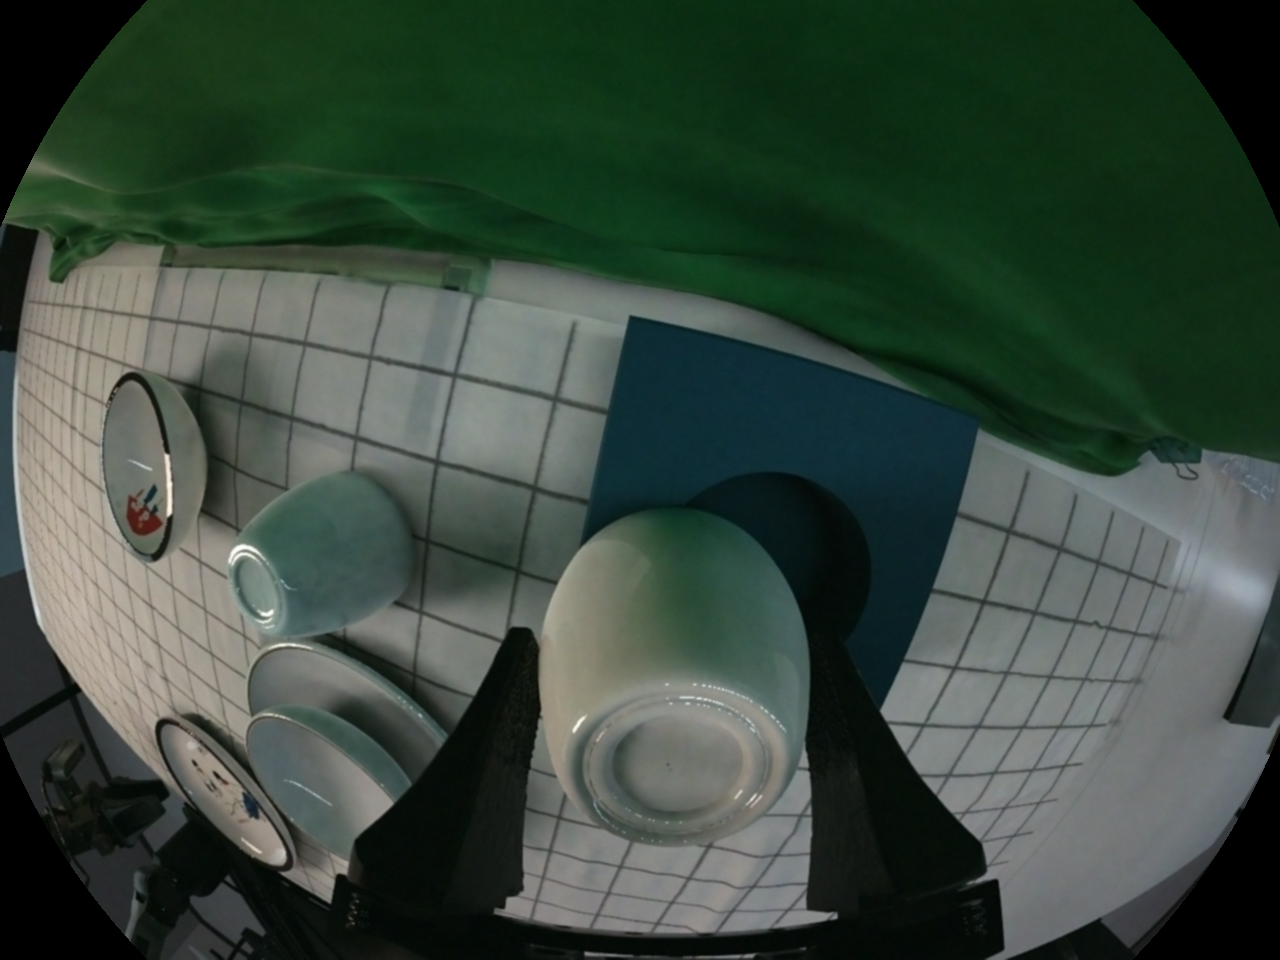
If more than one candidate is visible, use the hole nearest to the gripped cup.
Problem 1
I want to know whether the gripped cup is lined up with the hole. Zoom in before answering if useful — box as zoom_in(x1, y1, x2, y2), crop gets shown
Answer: zoom_in(440, 280, 1100, 940)
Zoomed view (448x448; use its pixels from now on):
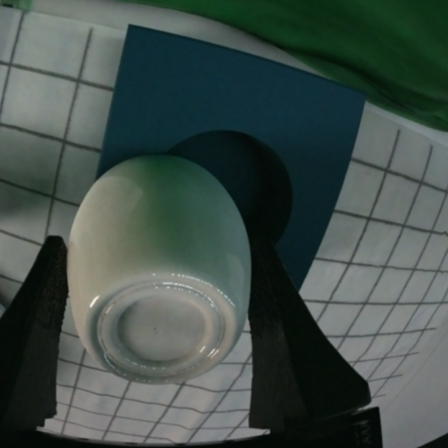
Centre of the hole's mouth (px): (218, 210)
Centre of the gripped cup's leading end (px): (156, 233)
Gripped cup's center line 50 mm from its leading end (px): (158, 287)
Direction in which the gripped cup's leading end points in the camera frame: [0.04, -0.07, 1.00]
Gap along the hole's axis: 0.29 cm
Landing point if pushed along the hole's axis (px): (156, 230)
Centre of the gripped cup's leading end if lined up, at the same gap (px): (219, 213)
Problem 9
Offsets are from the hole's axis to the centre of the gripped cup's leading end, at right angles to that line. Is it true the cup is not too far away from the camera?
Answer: No
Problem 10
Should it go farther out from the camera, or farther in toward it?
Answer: Farther in toward the camera, 2.2 mm.
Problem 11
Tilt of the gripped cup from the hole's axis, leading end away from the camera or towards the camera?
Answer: Away
